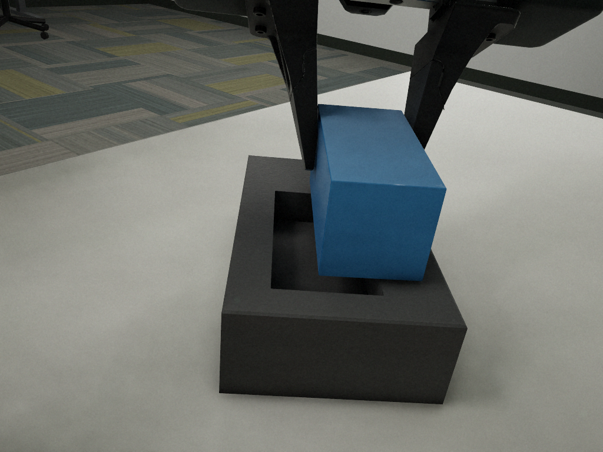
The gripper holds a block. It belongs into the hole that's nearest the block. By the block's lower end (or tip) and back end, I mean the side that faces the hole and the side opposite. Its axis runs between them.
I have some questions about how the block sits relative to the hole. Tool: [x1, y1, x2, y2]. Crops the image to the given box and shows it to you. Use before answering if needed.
[180, 40, 530, 390]
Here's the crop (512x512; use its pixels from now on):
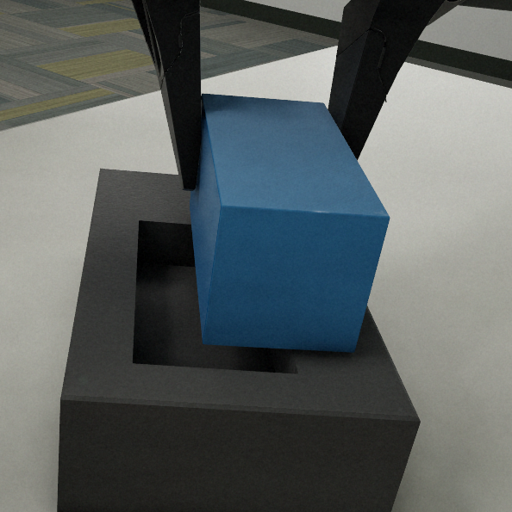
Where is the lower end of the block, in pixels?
(260, 268)
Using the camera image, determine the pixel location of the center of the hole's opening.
(206, 285)
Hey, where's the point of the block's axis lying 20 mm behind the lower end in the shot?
(270, 209)
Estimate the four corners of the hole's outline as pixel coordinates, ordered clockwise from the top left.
(138, 220), (259, 229), (298, 374), (132, 363)
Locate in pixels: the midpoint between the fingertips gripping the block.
(259, 194)
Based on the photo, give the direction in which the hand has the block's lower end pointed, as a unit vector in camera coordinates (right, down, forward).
[-0.09, 0.85, 0.52]
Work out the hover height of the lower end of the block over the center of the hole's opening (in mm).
2.8 mm
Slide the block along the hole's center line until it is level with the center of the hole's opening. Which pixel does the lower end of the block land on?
(258, 276)
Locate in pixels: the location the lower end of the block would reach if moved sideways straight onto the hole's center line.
(207, 277)
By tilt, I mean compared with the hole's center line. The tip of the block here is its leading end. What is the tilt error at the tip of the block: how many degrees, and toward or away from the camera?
2° away from the camera
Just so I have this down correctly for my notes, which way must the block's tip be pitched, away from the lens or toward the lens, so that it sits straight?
Toward
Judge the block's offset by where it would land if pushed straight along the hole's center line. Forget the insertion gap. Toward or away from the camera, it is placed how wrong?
Too far away from the camera
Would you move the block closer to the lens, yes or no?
Yes
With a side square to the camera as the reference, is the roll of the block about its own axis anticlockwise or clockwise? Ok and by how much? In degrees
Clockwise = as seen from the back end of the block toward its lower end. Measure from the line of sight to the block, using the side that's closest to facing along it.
anticlockwise, 12°
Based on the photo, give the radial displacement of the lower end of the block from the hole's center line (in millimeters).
18.3 mm
